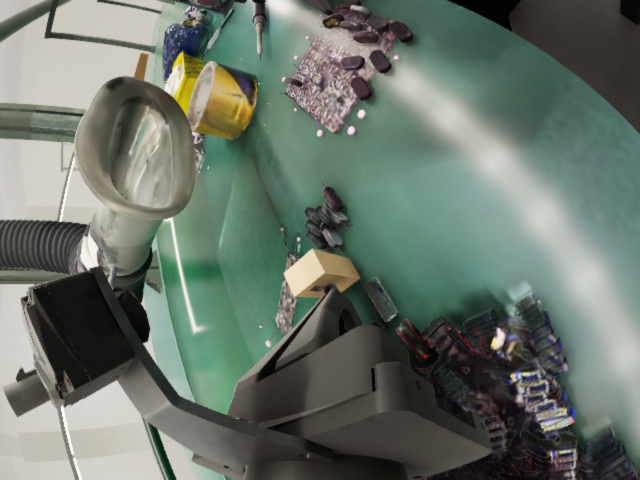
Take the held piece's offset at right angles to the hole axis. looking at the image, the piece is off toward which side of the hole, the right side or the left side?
the right side
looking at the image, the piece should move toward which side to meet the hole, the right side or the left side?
the left side
